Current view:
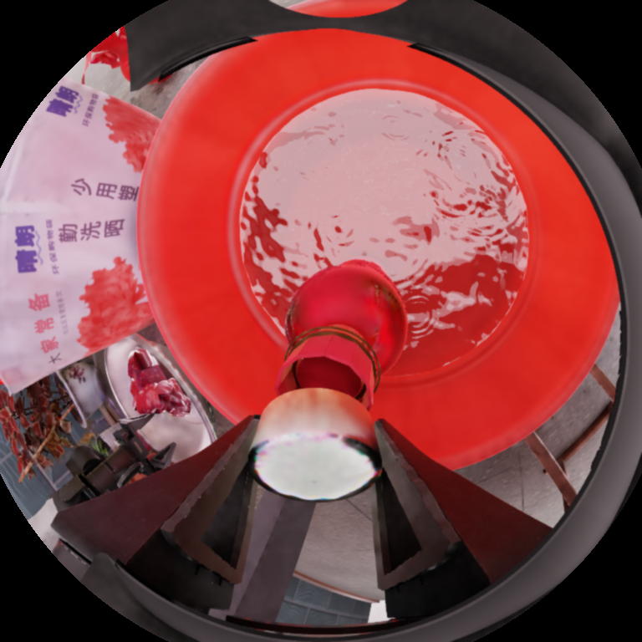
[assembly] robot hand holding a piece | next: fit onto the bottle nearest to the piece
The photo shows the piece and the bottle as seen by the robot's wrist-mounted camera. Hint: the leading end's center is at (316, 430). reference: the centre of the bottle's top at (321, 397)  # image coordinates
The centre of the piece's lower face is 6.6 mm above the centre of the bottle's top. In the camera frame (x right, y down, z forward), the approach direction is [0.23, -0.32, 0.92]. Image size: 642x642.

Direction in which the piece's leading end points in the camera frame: [0.02, -0.37, 0.93]
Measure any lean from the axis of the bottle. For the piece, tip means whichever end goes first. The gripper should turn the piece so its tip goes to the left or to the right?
So the tip goes to the right.
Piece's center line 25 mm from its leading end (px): (313, 482)
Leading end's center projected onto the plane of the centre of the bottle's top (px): (319, 420)
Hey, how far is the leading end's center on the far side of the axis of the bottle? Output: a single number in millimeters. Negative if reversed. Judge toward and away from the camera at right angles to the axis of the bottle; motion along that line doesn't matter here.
12.1
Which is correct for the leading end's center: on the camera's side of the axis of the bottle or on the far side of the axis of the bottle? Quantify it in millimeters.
Far side, 12.1 mm
